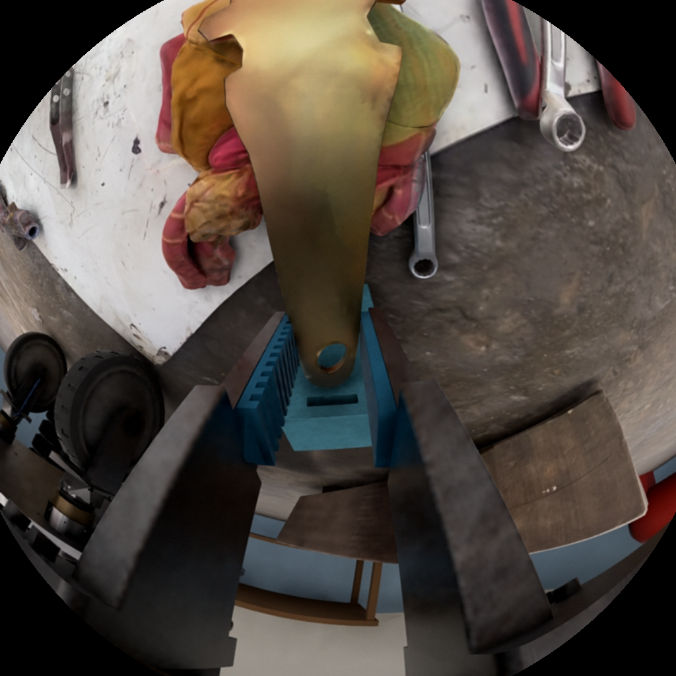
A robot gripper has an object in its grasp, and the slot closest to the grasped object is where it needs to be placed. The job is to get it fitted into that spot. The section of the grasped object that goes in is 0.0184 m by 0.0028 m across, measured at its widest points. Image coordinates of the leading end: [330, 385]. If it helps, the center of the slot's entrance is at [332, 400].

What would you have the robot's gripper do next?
Roll the object 5.6 degrees clockwise, as seen from its rear end. Shift the object 5 mm toward the viewer. Then slide it straight in.
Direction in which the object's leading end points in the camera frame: [0.04, 0.71, 0.70]
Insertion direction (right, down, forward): [0.05, 0.71, 0.70]
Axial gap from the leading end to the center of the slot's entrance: 3 mm
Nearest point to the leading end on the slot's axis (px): [331, 396]
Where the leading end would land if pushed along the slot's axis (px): [330, 389]
